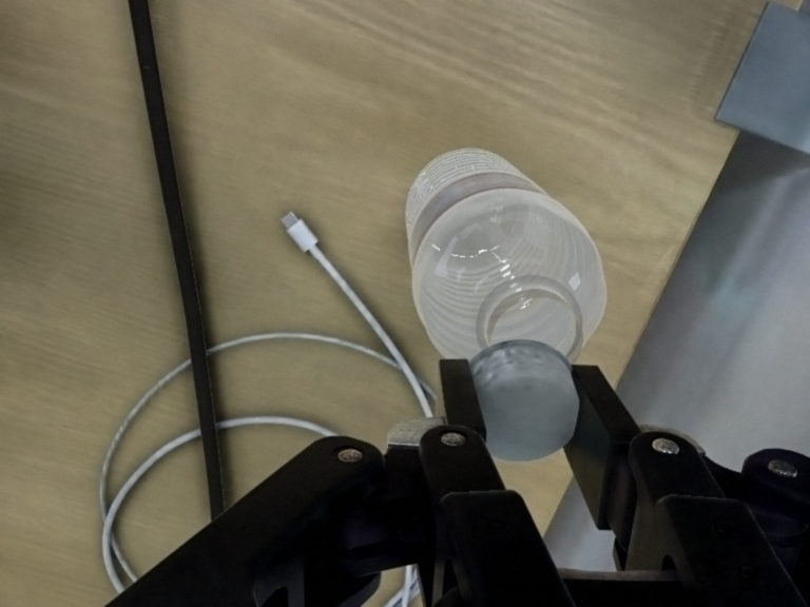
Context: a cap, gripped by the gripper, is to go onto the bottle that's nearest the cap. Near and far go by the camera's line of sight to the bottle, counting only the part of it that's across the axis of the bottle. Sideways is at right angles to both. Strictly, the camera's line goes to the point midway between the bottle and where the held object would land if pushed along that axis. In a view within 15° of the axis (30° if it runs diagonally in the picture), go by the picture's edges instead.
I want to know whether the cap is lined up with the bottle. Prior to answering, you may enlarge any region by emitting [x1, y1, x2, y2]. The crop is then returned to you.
[370, 200, 670, 500]
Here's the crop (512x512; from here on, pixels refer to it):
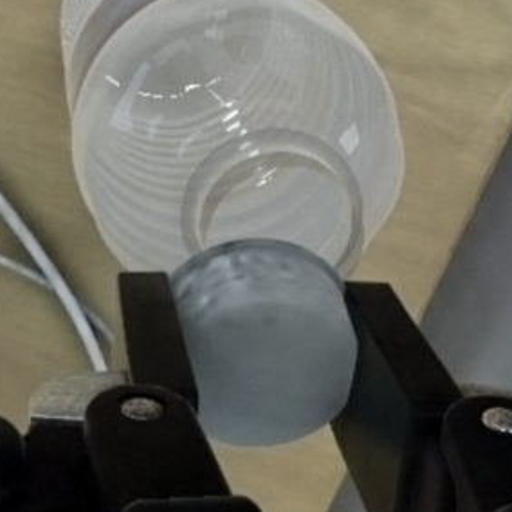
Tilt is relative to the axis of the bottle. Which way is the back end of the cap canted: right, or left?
It's canted left.
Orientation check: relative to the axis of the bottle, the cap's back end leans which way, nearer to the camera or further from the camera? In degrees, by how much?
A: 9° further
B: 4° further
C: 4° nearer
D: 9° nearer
A
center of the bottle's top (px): [275, 224]
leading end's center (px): [249, 322]
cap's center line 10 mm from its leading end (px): [260, 366]
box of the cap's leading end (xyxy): [148, 237, 350, 400]
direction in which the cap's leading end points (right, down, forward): [-0.01, -0.49, 0.87]
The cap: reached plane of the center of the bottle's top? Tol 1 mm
no
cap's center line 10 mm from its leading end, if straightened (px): [262, 355]
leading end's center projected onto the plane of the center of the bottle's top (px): [219, 246]
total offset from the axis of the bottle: 9.8 mm
